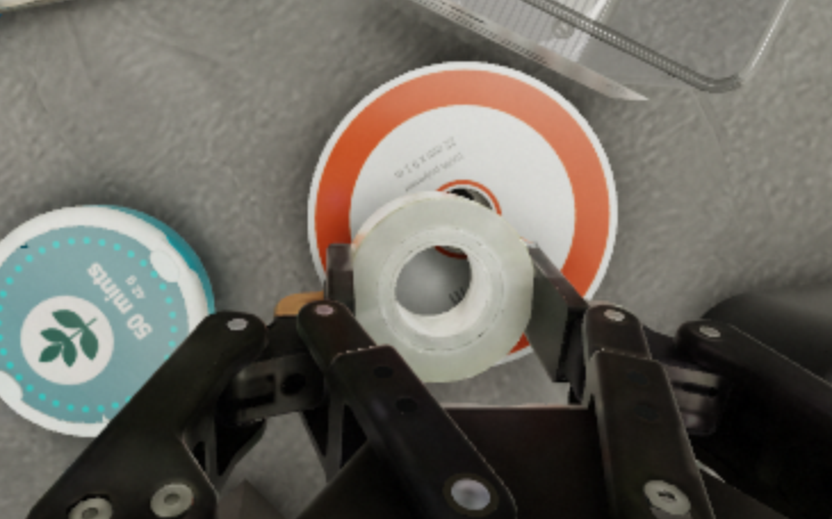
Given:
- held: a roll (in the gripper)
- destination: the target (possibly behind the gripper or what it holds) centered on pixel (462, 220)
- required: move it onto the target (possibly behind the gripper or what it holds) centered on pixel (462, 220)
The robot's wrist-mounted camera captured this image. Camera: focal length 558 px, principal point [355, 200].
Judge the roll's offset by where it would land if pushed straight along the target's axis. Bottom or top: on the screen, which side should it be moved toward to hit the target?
top
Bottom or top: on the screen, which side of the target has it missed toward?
bottom
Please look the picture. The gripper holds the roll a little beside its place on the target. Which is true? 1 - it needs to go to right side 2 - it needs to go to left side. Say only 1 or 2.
1
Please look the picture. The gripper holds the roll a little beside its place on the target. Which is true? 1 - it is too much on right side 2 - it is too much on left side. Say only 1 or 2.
2
